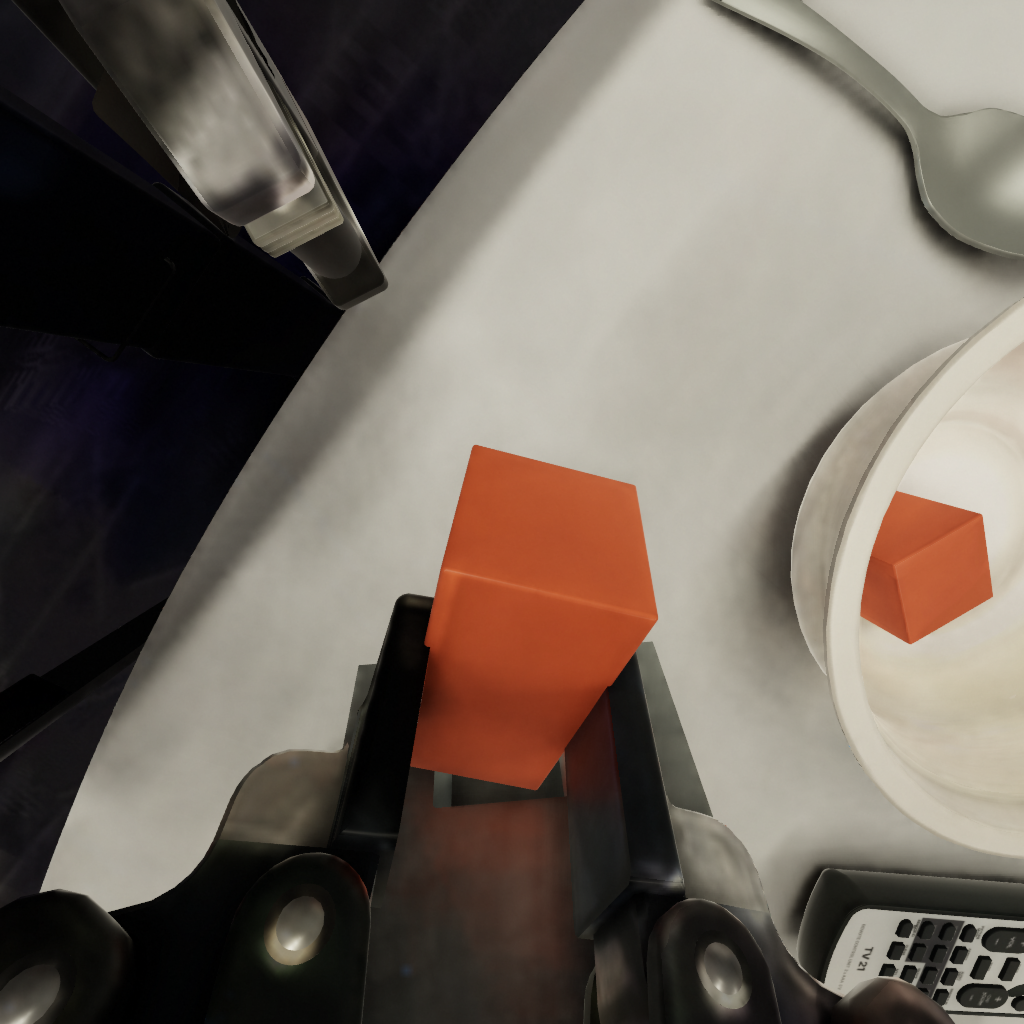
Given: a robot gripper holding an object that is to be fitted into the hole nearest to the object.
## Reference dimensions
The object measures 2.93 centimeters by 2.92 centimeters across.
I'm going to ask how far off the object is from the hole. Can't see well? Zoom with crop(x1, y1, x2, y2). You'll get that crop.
crop(260, 400, 710, 850)
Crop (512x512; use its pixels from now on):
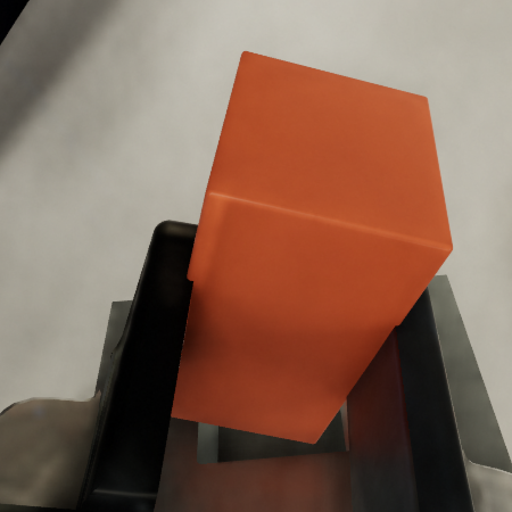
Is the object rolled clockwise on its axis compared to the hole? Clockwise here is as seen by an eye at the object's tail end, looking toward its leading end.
yes
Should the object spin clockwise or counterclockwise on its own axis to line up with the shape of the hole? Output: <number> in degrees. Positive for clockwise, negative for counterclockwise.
-8.6
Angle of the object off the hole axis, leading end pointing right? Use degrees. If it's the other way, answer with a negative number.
-15.4
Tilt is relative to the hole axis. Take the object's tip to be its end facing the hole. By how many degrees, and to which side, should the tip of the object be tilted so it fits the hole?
15.4° to the right
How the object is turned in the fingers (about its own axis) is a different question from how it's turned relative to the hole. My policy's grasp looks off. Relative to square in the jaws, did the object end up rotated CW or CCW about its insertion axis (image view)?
CW
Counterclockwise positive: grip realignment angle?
+2.6°
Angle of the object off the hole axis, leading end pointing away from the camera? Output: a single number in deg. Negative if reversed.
5.0
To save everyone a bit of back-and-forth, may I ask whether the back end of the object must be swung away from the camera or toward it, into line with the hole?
Away
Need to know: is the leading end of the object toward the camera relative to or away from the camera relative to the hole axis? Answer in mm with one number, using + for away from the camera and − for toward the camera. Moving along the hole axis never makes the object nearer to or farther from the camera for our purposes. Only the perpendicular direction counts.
2.1
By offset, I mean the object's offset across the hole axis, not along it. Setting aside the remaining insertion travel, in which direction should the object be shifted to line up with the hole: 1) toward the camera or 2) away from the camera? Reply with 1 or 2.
1
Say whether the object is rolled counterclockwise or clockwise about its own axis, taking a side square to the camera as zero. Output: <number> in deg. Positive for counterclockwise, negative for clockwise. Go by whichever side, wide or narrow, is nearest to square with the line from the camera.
13.4
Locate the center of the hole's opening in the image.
(274, 377)
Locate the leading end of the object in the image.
(247, 353)
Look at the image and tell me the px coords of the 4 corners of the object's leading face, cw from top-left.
(190, 275), (321, 303), (315, 446), (155, 415)
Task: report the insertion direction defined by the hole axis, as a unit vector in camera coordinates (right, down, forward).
[0.04, 0.78, 0.63]
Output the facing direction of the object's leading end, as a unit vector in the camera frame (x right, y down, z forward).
[-0.24, 0.73, 0.64]
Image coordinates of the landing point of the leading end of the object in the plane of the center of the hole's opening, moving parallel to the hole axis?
(250, 371)
